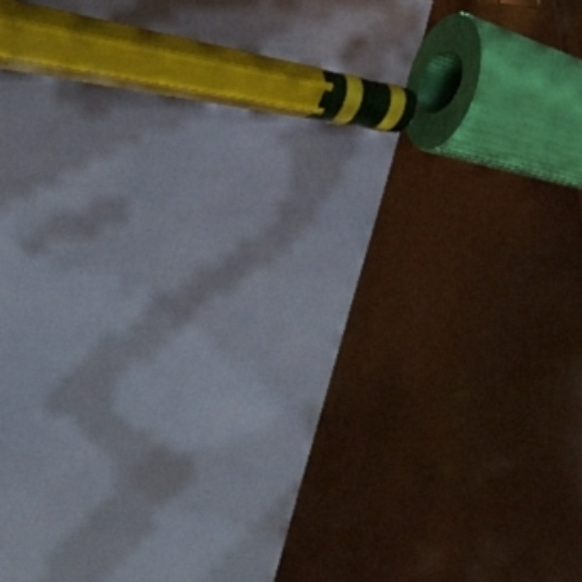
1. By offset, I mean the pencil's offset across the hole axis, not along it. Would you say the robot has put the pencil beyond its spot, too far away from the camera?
Yes
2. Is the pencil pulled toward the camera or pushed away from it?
pushed
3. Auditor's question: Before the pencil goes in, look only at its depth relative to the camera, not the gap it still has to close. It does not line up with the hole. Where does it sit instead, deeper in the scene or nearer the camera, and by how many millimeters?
Deeper in the scene, 2.5 mm
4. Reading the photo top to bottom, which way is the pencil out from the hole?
Toward the bottom
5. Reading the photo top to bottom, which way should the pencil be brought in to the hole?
Toward the top
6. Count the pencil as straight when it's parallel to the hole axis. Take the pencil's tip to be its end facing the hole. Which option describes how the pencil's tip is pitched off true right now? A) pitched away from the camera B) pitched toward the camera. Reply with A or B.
A
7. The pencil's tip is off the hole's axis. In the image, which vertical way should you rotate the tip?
Down
